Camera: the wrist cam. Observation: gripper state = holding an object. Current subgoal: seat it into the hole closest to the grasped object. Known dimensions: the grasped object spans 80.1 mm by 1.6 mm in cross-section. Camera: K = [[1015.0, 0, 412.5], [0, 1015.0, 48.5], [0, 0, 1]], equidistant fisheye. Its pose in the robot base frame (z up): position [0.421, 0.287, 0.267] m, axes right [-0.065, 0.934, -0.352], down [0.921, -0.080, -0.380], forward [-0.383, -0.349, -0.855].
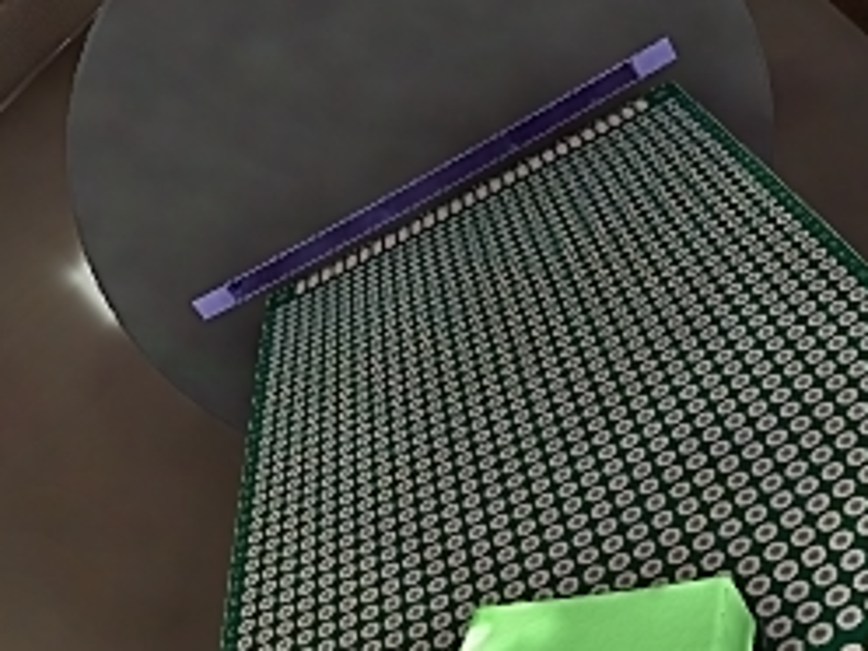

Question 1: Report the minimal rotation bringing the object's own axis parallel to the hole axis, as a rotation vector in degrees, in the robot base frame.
[0, 1, -1]
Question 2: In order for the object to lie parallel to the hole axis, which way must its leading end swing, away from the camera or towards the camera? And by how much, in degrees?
Towards, 1°
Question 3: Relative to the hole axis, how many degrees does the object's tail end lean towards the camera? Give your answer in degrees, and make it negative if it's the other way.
+1
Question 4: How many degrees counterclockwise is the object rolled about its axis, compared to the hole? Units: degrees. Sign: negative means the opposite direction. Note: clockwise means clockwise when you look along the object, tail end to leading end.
-1
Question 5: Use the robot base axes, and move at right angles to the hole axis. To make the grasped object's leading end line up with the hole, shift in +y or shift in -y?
-y
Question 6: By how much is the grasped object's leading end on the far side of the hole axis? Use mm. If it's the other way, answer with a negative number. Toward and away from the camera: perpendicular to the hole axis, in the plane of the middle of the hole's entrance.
+3
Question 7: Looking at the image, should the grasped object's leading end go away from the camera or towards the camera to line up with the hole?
Towards
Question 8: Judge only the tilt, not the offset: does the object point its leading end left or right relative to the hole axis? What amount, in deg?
Left, 1°
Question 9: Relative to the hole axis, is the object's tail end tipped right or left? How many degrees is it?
Right, 1°
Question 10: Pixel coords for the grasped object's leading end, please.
(469, 195)
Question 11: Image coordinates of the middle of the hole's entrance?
(428, 186)
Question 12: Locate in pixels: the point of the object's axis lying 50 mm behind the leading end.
(513, 343)
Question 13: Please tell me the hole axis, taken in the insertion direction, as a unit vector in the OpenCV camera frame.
[-0.05, -0.26, 0.97]
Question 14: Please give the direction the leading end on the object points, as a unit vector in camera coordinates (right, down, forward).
[-0.06, -0.24, 0.97]
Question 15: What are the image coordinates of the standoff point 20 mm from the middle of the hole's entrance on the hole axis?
(436, 236)
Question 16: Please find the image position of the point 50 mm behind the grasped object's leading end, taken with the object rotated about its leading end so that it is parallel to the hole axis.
(509, 348)
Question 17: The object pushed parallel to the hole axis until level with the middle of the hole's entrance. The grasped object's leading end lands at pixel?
(468, 192)
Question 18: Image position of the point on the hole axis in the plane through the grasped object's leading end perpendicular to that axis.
(428, 190)
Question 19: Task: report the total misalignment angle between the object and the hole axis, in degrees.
1°
